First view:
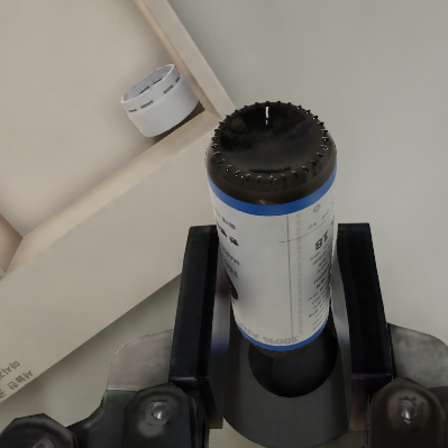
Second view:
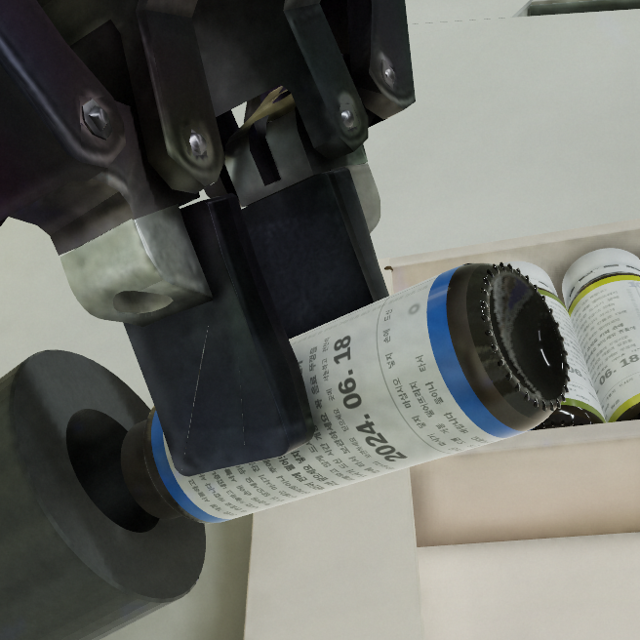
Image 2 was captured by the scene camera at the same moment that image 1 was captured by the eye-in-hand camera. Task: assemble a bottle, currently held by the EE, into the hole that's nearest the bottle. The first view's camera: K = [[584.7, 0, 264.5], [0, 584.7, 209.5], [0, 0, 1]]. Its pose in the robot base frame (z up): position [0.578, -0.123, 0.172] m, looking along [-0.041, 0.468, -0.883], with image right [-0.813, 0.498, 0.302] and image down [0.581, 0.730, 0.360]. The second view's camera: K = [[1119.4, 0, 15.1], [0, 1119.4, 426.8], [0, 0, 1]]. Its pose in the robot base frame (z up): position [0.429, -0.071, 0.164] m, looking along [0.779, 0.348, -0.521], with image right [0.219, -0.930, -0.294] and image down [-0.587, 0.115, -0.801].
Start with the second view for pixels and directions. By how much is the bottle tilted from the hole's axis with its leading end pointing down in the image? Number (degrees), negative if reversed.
-8.2

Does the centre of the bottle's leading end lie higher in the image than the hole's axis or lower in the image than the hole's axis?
lower

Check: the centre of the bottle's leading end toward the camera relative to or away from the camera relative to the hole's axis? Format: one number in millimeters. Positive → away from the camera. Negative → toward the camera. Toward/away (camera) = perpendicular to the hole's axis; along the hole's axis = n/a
0.2

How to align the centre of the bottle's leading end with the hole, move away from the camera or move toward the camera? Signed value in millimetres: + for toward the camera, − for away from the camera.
0.2

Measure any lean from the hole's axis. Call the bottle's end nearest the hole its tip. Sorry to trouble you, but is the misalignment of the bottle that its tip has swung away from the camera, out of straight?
Yes
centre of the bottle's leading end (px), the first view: (282, 327)
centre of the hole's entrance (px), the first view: (292, 350)
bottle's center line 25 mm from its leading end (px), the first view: (279, 276)
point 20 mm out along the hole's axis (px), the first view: (271, 327)
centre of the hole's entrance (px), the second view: (115, 469)
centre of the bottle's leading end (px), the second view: (158, 469)
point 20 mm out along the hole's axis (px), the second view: (199, 416)
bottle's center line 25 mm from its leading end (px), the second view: (265, 430)
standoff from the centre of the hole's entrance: 7.5 mm
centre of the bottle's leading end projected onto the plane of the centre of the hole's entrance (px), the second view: (127, 488)
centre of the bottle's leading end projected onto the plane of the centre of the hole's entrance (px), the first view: (289, 335)

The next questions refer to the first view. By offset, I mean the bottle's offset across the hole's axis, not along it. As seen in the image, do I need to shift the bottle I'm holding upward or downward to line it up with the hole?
downward

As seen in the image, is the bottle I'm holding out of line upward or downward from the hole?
upward

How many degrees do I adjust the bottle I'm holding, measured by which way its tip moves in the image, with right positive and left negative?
13.9°

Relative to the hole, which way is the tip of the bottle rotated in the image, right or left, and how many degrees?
Left, 13.9 degrees
